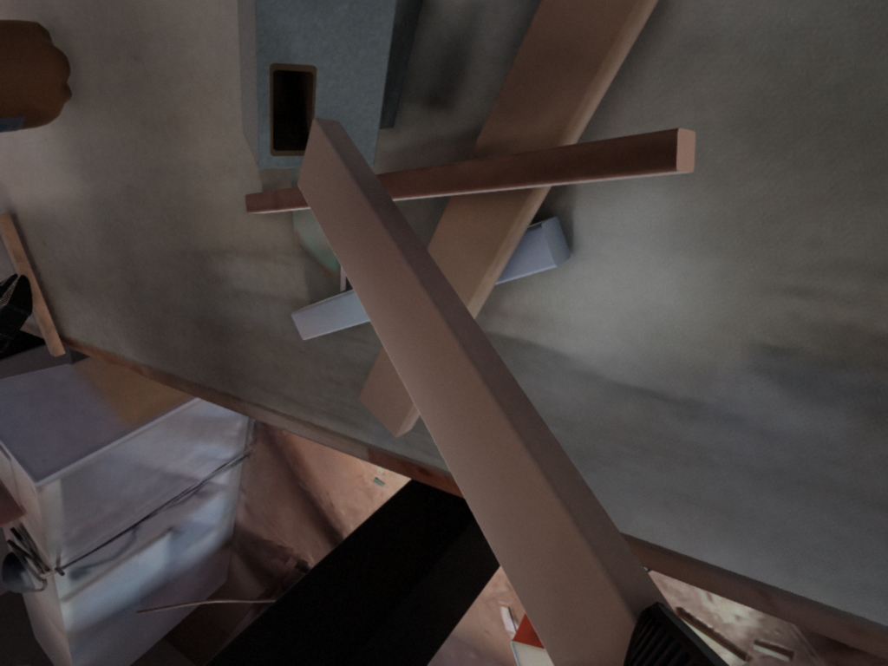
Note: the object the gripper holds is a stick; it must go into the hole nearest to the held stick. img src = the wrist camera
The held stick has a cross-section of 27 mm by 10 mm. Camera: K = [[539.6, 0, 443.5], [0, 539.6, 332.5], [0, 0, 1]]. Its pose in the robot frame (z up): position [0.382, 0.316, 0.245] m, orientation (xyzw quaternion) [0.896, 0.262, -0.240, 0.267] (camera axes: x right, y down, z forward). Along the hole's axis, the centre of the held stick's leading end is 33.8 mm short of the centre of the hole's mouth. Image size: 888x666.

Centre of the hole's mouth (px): (292, 112)
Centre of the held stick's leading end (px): (318, 154)
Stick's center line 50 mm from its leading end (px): (369, 239)
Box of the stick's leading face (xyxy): [296, 117, 340, 187]
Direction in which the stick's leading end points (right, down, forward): [-0.45, -0.71, 0.54]
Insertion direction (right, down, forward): [-0.42, -0.69, 0.59]
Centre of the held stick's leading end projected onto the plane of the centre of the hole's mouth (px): (293, 112)
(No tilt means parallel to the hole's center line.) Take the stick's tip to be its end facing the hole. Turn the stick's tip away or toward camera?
away
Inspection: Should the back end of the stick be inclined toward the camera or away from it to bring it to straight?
The back end should be inclined 3° toward the camera.
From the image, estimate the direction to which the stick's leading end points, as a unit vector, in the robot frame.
[-0.92, 0.03, -0.40]
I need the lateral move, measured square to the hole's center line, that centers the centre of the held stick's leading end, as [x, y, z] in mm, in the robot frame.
[-0.1, -0.3, 0.3]
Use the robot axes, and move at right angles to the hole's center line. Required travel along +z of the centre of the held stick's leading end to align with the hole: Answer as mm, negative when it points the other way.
+0.3
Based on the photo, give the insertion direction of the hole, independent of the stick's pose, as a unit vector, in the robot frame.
[-0.90, 0.00, -0.44]
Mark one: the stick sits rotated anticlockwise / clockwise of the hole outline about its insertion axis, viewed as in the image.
clockwise
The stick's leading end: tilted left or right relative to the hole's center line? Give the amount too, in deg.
Left, 1°
